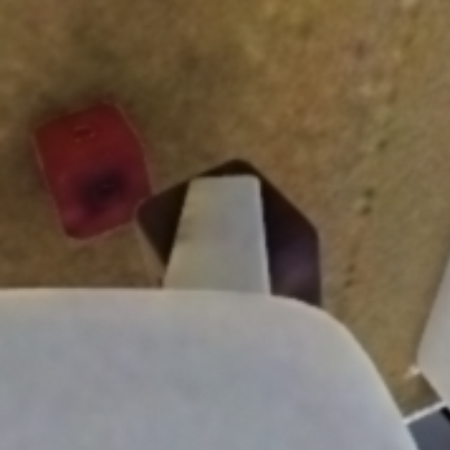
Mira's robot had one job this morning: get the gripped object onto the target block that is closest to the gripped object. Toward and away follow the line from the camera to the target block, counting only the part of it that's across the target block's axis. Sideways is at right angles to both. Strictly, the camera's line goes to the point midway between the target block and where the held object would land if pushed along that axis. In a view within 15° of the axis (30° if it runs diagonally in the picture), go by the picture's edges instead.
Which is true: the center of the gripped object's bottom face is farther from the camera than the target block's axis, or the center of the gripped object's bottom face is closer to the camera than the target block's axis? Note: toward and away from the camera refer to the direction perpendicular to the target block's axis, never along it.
closer
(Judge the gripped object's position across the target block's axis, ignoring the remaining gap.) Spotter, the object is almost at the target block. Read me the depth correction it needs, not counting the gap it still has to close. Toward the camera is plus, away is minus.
-2 mm
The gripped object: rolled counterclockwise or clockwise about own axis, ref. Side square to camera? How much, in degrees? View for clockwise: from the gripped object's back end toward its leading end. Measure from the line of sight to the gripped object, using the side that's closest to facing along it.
clockwise, 18.7 degrees
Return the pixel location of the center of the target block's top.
(106, 196)
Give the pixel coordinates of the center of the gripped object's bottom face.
(195, 221)
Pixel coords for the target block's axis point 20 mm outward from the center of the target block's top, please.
(124, 236)
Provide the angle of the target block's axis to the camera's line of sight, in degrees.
40.7 degrees
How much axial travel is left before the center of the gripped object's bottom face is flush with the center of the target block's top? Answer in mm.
31 mm
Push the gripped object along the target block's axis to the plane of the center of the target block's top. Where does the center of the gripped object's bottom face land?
(157, 162)
